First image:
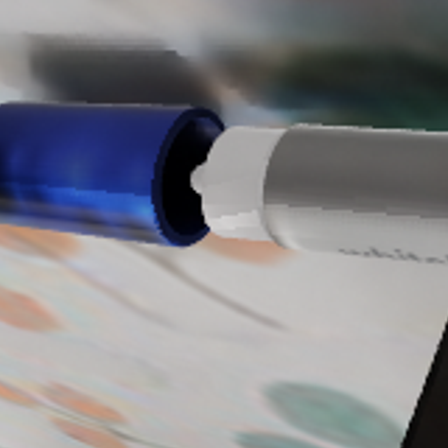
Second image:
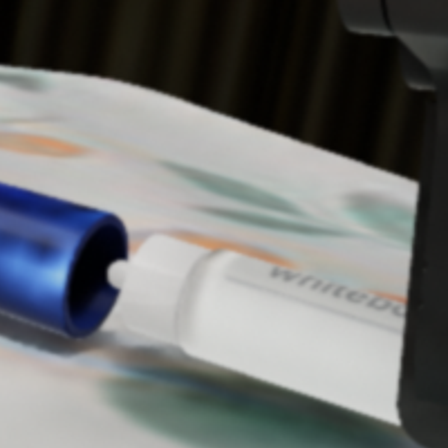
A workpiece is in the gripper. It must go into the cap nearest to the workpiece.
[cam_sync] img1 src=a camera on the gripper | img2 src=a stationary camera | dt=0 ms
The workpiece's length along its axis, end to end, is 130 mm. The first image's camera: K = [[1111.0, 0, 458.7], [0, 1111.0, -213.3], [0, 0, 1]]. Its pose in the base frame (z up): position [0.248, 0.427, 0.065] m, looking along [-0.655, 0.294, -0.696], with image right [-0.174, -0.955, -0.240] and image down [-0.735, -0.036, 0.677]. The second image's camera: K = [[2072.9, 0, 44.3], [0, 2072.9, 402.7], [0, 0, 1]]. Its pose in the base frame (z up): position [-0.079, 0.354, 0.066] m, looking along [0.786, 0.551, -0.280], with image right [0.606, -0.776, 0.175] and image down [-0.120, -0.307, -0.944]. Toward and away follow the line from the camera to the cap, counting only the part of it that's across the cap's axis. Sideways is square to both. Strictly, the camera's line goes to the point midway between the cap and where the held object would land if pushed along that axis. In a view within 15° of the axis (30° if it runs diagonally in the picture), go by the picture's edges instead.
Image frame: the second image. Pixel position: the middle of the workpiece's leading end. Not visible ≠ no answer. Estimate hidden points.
[109, 270]
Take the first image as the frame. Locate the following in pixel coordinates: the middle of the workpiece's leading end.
[193, 178]
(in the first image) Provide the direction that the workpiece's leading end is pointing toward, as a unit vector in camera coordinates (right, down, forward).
[-0.93, 0.06, 0.36]
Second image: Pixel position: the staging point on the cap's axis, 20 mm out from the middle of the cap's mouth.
[239, 322]
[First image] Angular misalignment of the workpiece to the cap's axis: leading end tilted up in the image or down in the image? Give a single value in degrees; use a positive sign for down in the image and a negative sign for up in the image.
0.1
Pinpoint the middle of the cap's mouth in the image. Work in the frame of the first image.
[195, 176]
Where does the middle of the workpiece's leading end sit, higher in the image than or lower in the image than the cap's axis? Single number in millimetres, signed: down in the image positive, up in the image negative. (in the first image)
0
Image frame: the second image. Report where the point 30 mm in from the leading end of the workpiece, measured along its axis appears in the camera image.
[326, 340]
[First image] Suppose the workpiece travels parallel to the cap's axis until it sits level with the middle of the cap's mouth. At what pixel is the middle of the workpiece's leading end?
[187, 177]
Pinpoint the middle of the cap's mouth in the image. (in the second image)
[96, 277]
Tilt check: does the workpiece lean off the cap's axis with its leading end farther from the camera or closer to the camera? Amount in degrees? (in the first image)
Closer, 0.4°
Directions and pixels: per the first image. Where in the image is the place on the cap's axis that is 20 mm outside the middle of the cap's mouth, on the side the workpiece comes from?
[341, 187]
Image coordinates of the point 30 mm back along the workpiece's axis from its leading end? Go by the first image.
[422, 195]
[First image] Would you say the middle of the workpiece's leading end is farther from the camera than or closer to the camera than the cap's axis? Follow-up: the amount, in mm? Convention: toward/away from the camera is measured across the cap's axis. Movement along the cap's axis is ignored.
Closer, 2 mm
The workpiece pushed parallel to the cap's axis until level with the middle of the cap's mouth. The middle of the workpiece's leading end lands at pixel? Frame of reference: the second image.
[103, 268]
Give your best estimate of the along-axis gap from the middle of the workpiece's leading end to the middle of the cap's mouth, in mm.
1 mm
